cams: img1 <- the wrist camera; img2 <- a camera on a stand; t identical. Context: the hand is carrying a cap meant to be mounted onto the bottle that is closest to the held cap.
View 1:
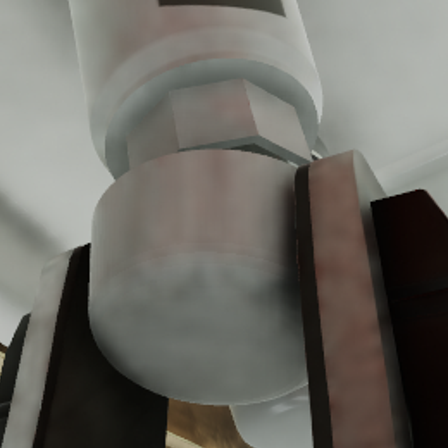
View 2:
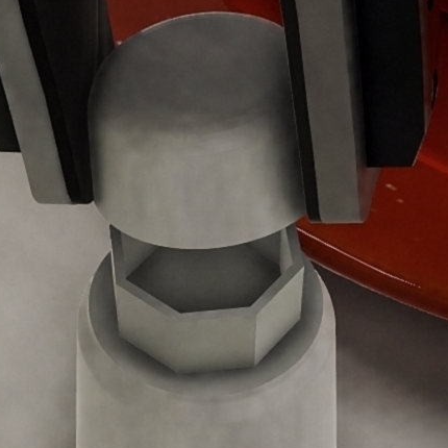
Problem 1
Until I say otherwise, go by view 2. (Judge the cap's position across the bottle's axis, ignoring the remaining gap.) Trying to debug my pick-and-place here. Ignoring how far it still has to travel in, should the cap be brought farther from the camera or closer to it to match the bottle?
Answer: Closer
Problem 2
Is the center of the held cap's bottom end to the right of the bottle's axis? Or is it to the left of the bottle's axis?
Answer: right
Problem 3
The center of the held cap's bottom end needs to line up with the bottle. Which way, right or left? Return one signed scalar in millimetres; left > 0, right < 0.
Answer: 1
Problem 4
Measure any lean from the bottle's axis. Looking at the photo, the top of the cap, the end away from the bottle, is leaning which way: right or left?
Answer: left
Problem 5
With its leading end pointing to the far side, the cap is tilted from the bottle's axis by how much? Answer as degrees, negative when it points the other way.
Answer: -9
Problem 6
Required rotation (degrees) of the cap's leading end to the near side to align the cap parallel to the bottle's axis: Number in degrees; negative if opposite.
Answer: -9
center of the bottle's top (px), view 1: (225, 203)
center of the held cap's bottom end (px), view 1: (218, 242)
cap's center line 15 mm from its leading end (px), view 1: (214, 346)
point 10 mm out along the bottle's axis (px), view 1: (238, 261)
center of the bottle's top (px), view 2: (204, 245)
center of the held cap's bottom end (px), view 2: (213, 167)
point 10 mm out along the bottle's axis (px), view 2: (204, 195)
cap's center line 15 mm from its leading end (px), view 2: (198, 71)
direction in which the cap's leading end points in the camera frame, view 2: [0.19, 0.73, 0.66]
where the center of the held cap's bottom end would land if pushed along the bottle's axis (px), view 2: (212, 216)
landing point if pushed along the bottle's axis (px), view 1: (206, 184)
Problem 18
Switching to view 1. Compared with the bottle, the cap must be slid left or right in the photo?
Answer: Right
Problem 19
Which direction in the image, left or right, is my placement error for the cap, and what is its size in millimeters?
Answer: Left, 2 mm
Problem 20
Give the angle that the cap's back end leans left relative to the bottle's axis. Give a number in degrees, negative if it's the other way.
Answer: 11
